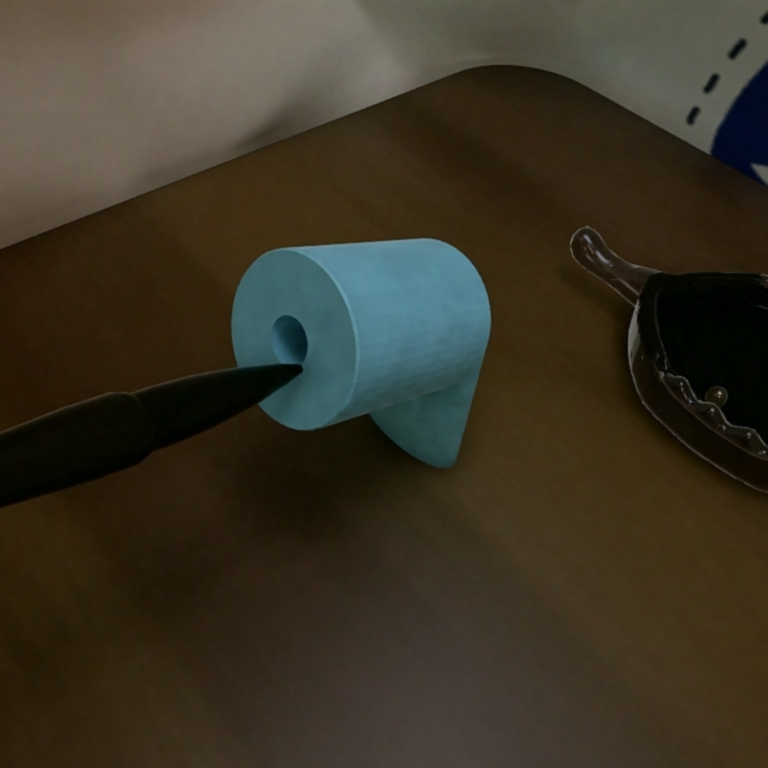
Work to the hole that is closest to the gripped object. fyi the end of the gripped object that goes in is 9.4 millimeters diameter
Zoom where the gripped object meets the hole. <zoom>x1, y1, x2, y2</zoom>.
<zoom>160, 240, 380, 460</zoom>
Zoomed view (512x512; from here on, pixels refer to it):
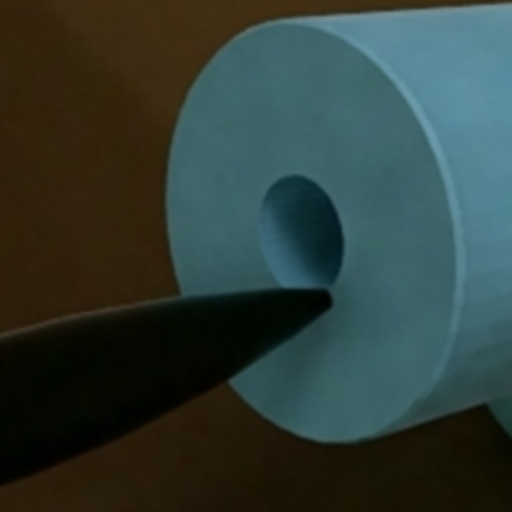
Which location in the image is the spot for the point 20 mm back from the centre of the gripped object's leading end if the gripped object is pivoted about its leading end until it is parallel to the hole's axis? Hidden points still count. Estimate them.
[132, 343]
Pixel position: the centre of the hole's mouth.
[300, 236]
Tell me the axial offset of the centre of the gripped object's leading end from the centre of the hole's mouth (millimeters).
0.4 mm
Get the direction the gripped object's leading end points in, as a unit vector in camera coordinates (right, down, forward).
[0.60, -0.25, 0.76]
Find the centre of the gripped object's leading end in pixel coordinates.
[328, 297]
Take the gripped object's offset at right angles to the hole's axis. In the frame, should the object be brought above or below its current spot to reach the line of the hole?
Above
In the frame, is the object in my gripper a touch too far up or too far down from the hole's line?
down
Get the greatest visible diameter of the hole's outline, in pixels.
125 px
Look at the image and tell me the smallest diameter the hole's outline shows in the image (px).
83 px
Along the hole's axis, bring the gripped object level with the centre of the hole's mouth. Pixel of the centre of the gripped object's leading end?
[332, 297]
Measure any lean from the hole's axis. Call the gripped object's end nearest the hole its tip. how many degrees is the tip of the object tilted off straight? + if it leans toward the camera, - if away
-2°
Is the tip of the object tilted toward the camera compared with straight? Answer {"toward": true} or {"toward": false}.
{"toward": false}
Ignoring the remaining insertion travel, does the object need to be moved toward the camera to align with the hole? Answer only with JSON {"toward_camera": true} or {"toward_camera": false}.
{"toward_camera": false}
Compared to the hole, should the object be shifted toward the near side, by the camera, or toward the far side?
Toward the far side, 2.3 mm.
